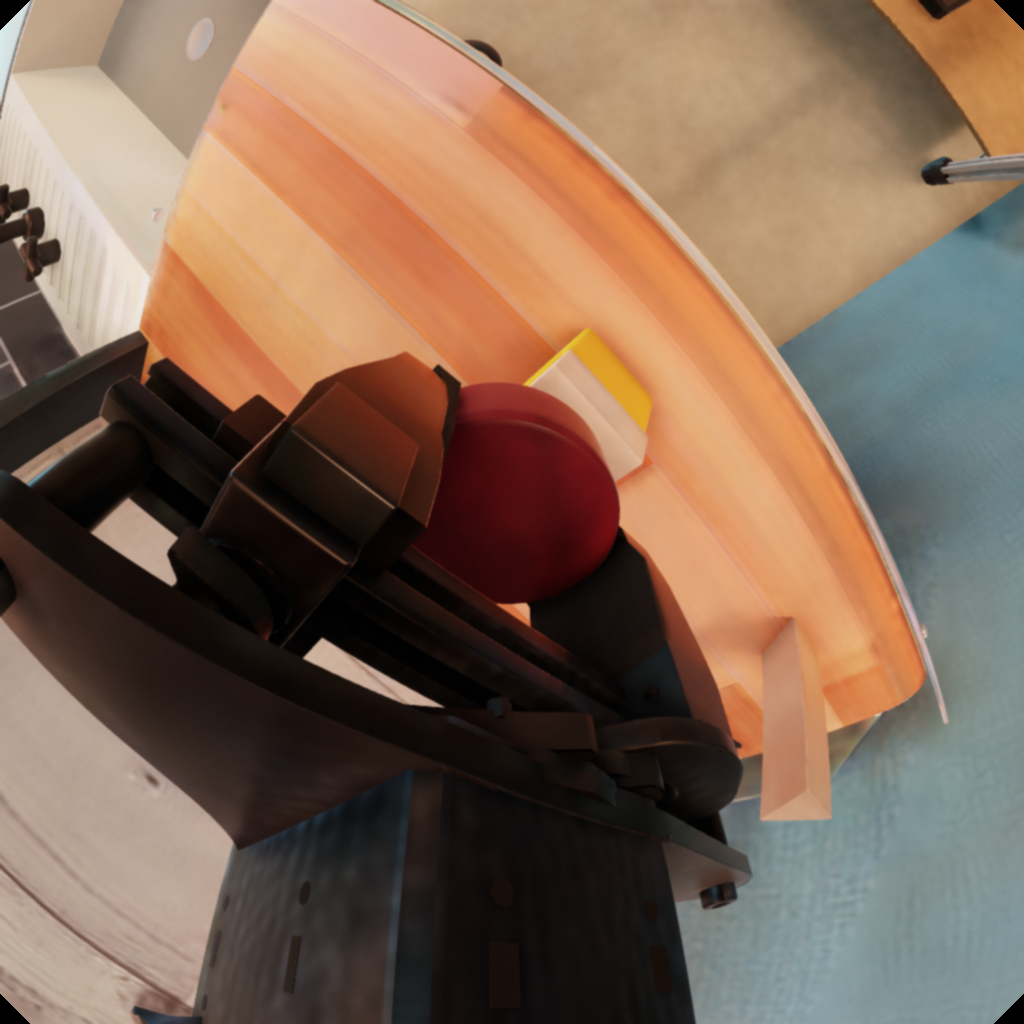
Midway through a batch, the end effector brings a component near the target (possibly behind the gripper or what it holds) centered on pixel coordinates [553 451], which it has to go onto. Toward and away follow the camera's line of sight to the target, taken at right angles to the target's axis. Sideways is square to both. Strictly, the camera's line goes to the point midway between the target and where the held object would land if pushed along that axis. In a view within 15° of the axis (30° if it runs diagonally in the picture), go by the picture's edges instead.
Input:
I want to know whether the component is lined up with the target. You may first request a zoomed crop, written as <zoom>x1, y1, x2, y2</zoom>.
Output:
<zoom>370, 240, 760, 630</zoom>
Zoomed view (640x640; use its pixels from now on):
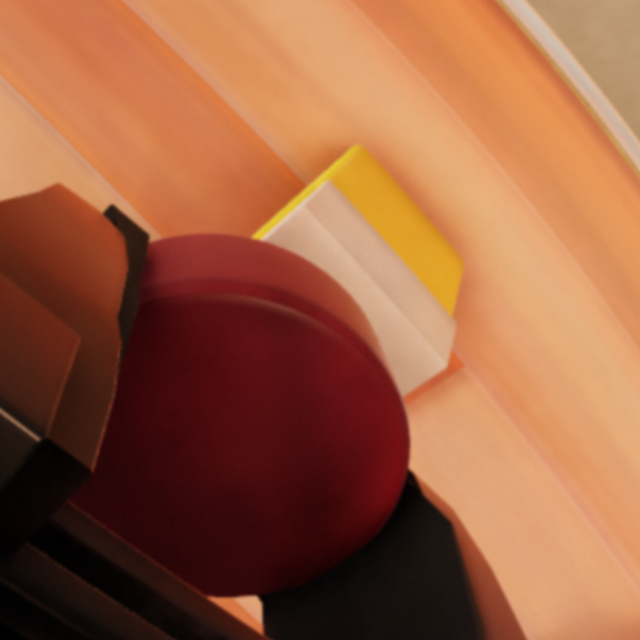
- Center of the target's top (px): (301, 347)
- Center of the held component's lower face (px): (214, 389)
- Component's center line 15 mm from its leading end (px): (204, 465)
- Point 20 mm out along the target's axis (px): (256, 420)
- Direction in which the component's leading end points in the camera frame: [0.05, -0.58, 0.81]
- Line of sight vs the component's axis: 32.0°
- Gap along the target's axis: 19.0 mm
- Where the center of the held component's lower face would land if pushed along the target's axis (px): (262, 324)

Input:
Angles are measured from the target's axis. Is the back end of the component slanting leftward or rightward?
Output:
It slants rightward.

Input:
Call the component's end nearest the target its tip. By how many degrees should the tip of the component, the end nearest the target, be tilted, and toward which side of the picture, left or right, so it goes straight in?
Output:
15.2° to the right
